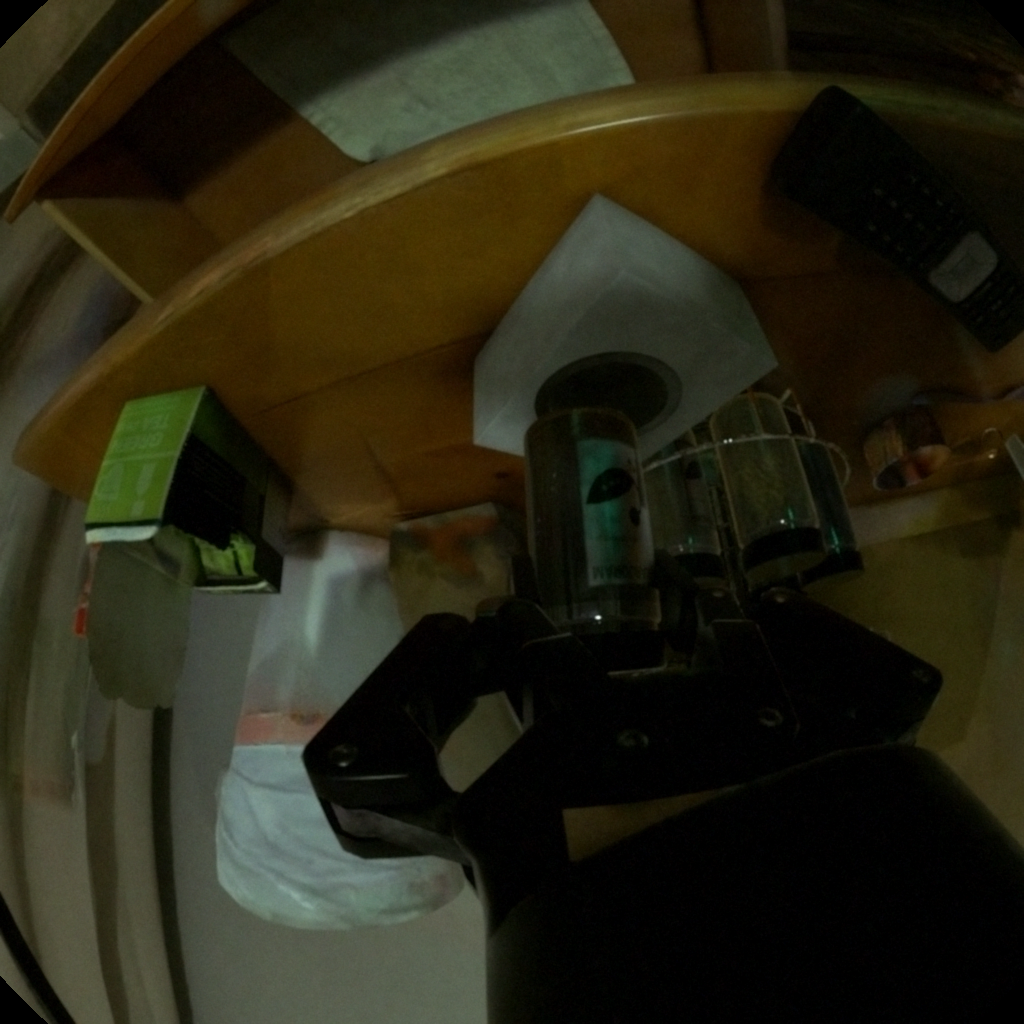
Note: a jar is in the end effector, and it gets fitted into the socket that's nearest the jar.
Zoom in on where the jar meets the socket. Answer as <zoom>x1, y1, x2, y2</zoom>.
<zoom>300, 240, 800, 740</zoom>
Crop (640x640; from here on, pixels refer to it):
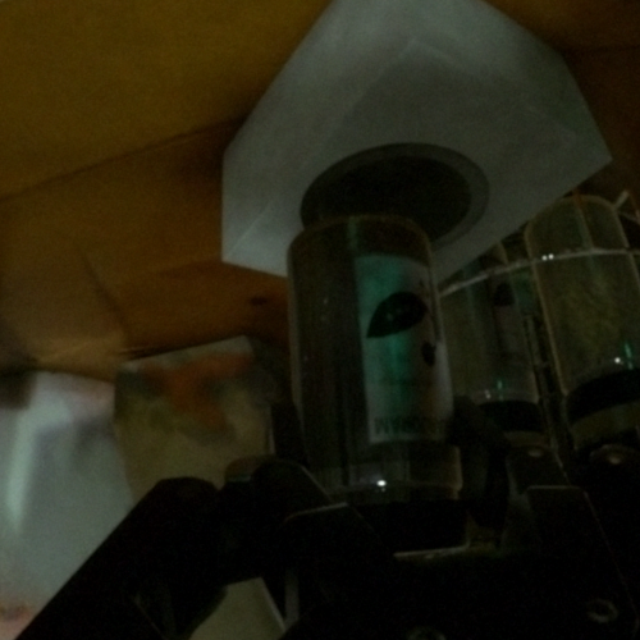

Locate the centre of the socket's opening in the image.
[396, 208]

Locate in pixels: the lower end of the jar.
[357, 247]

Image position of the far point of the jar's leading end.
[363, 279]

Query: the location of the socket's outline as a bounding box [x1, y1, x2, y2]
[318, 156, 471, 251]

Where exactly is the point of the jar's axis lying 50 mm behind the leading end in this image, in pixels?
[373, 407]

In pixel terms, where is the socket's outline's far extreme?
[400, 250]

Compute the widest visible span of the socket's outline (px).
154 px

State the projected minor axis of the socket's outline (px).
93 px

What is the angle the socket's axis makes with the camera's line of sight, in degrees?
53°

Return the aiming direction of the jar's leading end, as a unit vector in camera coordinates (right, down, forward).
[-0.04, -0.93, 0.35]

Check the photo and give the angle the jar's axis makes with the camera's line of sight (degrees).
61°

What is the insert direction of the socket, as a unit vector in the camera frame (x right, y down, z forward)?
[-0.03, -0.91, 0.42]

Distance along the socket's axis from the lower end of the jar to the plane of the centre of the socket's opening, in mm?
8 mm

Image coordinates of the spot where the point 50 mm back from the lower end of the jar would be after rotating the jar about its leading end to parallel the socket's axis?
[374, 403]

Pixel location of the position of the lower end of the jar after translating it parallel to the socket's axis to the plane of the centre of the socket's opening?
[354, 225]

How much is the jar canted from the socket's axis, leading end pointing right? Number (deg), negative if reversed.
1

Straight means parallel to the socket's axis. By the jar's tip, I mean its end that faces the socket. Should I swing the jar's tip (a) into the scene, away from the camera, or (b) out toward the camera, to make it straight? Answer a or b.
a

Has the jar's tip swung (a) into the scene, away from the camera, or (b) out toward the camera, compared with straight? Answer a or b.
b

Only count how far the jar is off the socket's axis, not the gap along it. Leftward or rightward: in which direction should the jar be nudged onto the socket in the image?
Rightward

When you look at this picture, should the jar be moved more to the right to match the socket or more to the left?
right

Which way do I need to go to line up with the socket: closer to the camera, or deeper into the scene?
Closer to the camera.

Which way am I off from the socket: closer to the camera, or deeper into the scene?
Deeper into the scene.
